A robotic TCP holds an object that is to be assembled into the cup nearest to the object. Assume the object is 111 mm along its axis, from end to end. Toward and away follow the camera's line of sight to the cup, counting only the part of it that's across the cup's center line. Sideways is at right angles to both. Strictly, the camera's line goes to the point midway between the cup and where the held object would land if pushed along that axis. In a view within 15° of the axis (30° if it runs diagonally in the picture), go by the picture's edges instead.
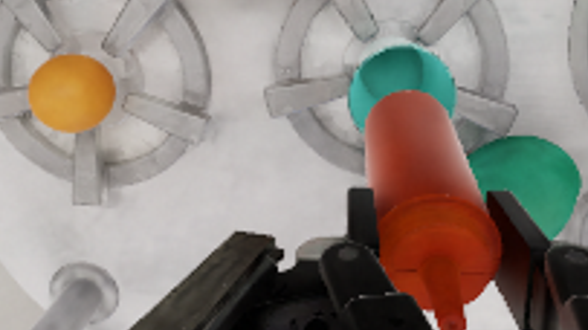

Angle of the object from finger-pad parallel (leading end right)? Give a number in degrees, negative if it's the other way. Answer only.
2
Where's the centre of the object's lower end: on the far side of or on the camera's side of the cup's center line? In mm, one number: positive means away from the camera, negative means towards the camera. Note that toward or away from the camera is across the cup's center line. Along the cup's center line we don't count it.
6
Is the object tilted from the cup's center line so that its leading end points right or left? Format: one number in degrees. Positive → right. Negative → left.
2
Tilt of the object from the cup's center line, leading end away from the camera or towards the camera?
towards
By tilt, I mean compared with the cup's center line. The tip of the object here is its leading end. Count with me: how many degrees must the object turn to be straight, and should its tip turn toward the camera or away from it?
5 degrees, away from the camera.
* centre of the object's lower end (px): [407, 130]
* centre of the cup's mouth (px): [402, 98]
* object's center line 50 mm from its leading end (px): [421, 190]
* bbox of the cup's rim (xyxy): [350, 47, 454, 147]
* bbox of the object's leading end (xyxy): [364, 89, 450, 168]
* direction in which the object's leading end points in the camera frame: [0.03, -0.34, 0.94]
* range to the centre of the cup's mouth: 25.9 cm
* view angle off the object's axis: 23°
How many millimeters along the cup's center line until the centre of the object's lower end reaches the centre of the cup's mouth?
Hard to tell from nearly end-on: about 11 to 38 mm. A look from the side would help.
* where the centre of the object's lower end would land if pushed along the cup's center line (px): [401, 112]
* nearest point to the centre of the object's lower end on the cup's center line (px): [408, 114]
